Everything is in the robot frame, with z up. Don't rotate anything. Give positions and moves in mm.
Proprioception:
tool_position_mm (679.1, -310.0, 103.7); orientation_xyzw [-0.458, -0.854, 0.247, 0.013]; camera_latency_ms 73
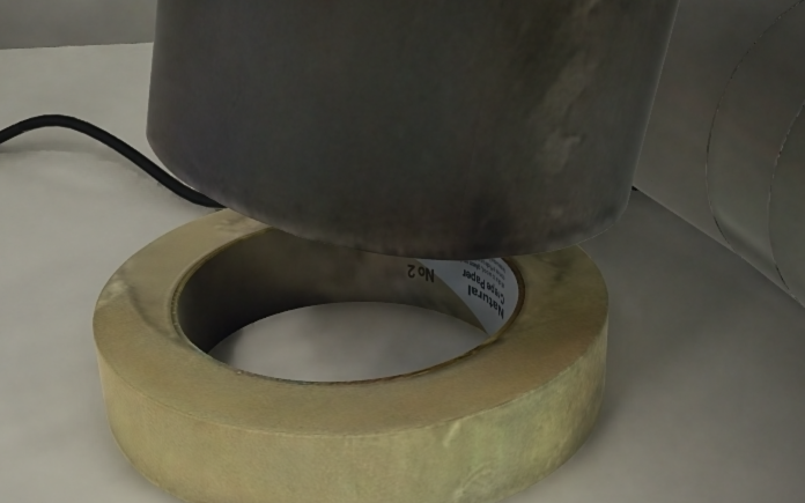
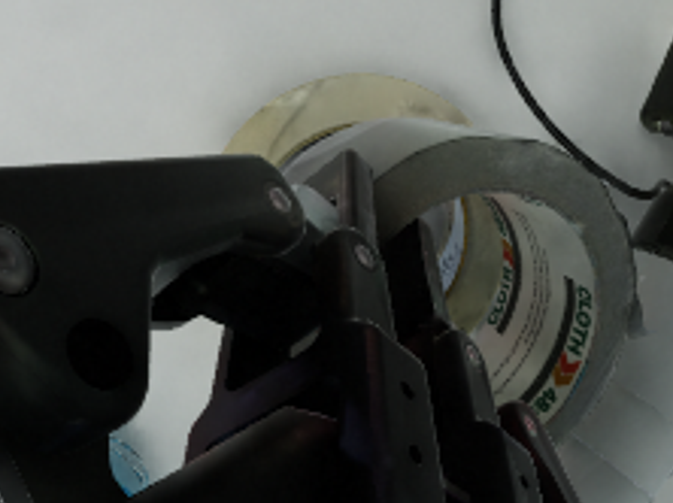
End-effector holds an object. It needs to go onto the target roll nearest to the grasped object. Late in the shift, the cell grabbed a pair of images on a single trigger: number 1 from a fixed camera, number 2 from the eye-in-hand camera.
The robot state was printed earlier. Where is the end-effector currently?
(679.1, -310.0, 103.7)
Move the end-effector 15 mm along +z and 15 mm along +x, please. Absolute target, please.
(694.1, -310.0, 118.7)
